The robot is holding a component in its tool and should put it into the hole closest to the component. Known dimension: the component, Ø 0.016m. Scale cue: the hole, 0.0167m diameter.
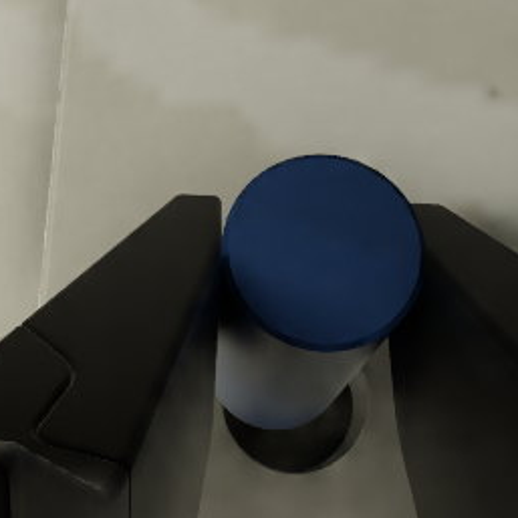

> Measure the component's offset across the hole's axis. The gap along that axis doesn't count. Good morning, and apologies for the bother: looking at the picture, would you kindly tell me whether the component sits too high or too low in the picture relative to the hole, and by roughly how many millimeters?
Too high, by 4 mm
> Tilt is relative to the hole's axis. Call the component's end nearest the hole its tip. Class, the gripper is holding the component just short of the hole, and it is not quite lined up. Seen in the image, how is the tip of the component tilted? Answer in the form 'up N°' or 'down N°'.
down 5°
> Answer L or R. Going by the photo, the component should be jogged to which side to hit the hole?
R
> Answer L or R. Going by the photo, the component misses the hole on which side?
L
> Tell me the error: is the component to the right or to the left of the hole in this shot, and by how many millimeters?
To the left, 2 millimeters
